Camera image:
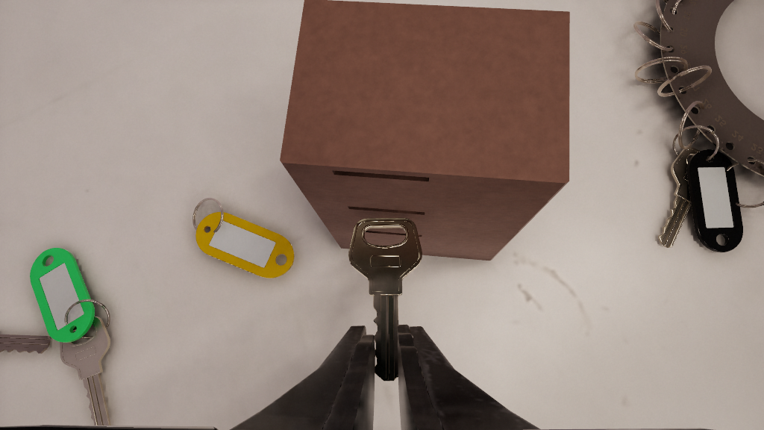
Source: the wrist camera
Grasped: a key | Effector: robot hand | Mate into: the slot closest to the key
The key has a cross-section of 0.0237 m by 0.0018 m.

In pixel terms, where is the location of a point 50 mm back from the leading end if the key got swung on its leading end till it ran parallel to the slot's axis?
(369, 376)
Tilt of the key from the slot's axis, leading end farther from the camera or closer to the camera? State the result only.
Farther
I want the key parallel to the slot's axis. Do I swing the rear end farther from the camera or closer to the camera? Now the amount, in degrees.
Farther, 8.8°
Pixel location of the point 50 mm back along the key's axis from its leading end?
(386, 377)
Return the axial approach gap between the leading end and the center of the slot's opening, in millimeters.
2.4 mm
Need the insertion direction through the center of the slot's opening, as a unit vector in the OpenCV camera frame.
[0.09, -0.96, 0.25]
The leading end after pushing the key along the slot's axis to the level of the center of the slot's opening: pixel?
(385, 211)
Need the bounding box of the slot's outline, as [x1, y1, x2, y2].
[347, 206, 424, 214]
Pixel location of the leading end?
(384, 218)
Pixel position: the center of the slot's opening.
(386, 210)
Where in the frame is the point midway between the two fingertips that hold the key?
(385, 317)
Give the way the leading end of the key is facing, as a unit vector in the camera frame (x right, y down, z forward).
[-0.01, -0.92, 0.39]
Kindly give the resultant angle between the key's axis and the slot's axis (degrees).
10.4°
